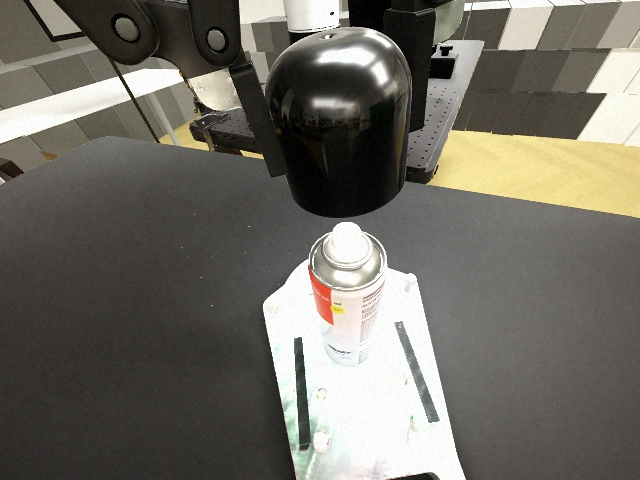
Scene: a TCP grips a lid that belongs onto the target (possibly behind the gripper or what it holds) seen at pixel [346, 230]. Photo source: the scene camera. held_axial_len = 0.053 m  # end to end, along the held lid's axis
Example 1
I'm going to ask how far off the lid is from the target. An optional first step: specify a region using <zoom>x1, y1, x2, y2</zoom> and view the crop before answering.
<zoom>200, 0, 530, 330</zoom>
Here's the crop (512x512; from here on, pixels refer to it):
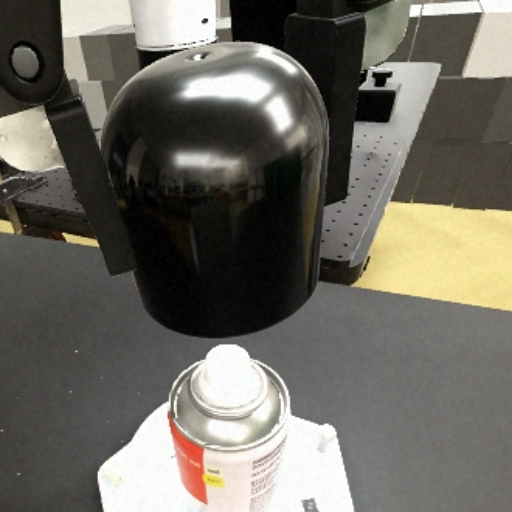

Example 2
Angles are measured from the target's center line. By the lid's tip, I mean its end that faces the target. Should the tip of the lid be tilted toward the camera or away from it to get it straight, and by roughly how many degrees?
Toward the camera, 4°

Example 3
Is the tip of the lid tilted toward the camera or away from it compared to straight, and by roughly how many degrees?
Away from the camera, 4°

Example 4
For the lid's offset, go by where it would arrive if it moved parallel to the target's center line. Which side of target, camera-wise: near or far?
Near.

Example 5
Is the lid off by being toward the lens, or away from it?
Toward the lens, 2.7 mm.

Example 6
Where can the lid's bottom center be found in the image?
(225, 274)

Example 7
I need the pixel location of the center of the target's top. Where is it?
(227, 357)

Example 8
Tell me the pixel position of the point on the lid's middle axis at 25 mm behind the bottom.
(215, 193)

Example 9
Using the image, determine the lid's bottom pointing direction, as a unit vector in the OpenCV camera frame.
[0.18, 0.63, 0.76]

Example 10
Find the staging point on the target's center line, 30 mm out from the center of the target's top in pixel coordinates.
(226, 291)

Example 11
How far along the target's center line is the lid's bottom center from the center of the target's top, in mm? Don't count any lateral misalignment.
37.7 mm

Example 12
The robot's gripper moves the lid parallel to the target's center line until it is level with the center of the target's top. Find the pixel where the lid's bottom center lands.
(227, 363)

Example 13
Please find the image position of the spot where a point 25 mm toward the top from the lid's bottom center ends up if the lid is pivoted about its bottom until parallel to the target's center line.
(224, 189)
